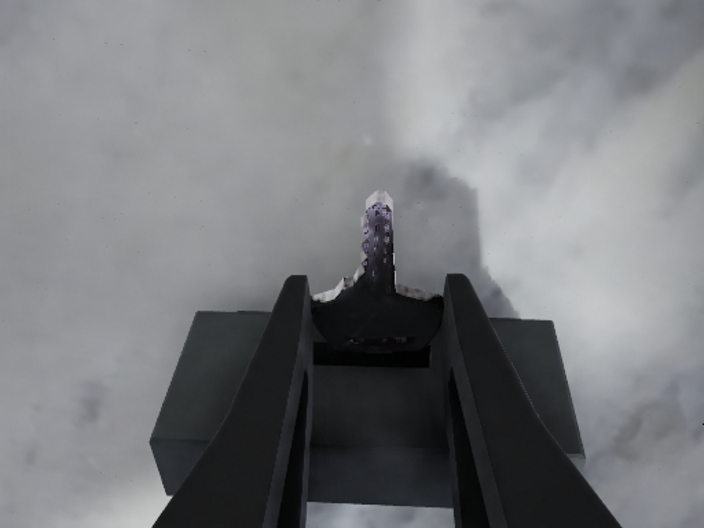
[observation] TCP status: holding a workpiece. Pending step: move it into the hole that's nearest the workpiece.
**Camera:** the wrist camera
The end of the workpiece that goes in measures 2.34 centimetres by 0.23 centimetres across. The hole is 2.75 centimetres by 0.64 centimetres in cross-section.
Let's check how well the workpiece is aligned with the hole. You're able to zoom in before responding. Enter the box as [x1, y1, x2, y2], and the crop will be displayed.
[210, 40, 570, 400]
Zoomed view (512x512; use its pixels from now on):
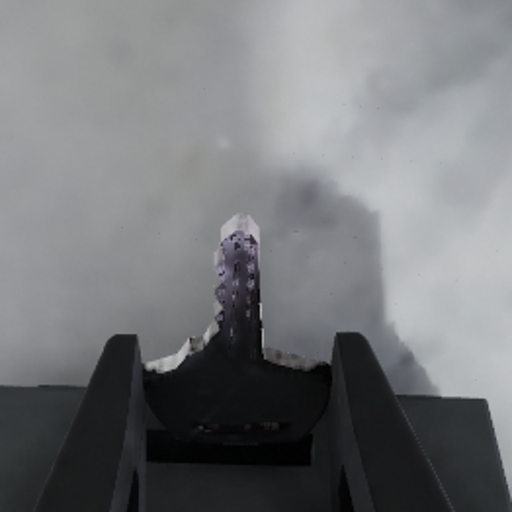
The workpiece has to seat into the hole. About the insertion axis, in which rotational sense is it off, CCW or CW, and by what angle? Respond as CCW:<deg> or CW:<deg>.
CCW:2
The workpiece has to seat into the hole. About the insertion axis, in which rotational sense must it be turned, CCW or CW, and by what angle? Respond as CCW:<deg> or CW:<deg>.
CW:2
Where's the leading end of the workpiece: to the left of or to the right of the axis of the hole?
right
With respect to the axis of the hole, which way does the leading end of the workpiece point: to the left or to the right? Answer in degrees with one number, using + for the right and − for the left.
0
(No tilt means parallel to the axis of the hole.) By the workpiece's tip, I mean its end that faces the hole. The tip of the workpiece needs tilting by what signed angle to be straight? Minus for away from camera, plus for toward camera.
+18°
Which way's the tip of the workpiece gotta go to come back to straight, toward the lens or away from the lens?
Toward
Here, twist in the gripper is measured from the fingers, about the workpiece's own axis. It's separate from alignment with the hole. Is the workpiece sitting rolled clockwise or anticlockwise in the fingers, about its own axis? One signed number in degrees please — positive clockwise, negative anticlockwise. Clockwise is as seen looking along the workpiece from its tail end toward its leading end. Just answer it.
2
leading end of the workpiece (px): (236, 438)
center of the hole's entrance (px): (214, 447)
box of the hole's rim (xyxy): [113, 428, 314, 467]
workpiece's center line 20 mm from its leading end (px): (238, 361)
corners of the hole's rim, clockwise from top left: (119, 428), (313, 433), (314, 467), (113, 461)
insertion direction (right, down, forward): [0.03, 0.79, 0.61]
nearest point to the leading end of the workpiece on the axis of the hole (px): (214, 437)
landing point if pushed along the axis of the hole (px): (236, 447)
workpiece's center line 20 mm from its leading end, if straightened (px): (236, 324)
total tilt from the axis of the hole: 18°
